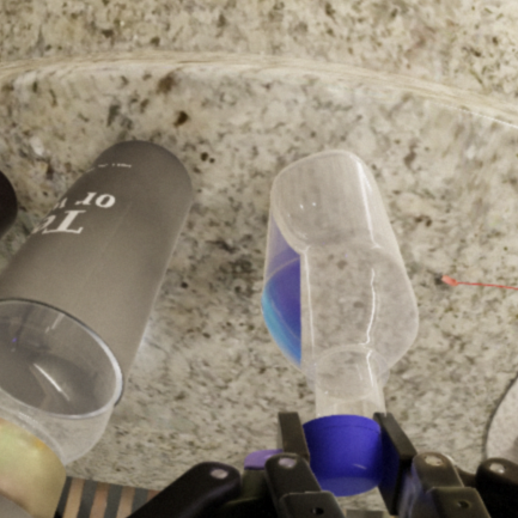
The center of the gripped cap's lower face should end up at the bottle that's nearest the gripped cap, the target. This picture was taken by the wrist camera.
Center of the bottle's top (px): (351, 419)
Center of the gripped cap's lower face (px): (337, 432)
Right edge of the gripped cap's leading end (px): (380, 429)
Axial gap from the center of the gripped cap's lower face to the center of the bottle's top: 5 mm
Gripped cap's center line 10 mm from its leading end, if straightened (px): (338, 457)
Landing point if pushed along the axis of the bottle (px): (337, 420)

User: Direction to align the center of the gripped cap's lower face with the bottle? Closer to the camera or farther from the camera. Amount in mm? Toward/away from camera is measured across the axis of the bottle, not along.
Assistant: 0 mm

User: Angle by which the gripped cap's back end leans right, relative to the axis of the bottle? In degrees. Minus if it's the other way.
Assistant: 1

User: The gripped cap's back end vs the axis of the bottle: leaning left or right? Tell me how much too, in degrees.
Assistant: 1° right

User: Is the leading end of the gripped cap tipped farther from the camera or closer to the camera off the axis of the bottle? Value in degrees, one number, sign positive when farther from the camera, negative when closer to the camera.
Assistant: -12
